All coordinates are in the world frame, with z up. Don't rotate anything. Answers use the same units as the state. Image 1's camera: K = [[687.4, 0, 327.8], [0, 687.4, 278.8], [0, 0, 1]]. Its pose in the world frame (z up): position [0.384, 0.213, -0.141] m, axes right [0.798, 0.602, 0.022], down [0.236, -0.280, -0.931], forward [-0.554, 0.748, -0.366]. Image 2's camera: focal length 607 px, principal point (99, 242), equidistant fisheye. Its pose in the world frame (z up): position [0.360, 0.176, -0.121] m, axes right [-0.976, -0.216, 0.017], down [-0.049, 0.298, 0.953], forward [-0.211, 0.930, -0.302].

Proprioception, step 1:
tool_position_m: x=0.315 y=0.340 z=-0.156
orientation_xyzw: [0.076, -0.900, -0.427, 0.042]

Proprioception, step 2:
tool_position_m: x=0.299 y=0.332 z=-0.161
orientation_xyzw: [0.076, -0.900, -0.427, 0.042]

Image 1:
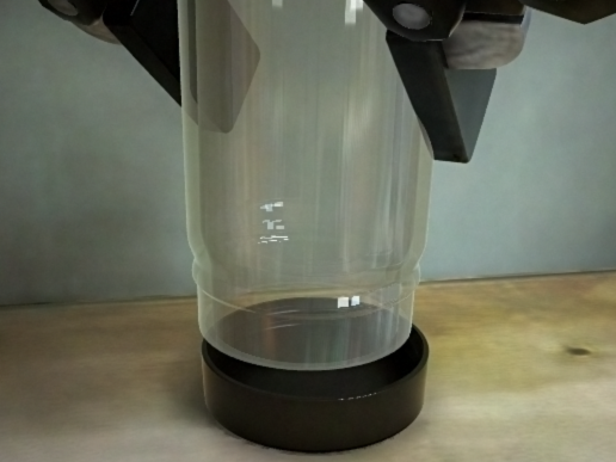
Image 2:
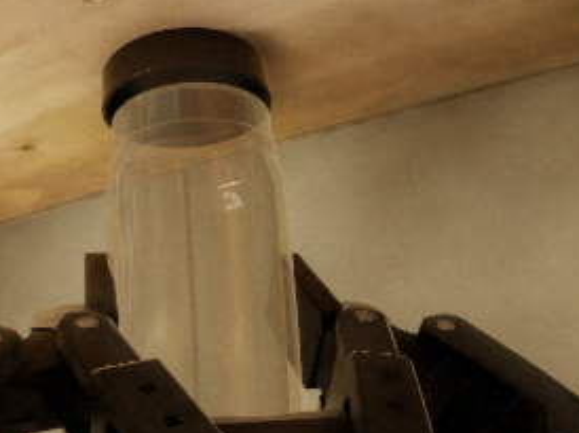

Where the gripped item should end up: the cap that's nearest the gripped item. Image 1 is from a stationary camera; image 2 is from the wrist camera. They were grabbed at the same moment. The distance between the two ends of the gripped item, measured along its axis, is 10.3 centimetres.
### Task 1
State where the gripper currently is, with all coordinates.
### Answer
x=0.299 y=0.332 z=-0.161
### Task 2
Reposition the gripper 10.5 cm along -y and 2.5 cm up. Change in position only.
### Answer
x=0.000 y=-0.105 z=0.025
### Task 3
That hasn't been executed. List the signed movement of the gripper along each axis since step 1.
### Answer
x=-0.016 y=-0.008 z=-0.005
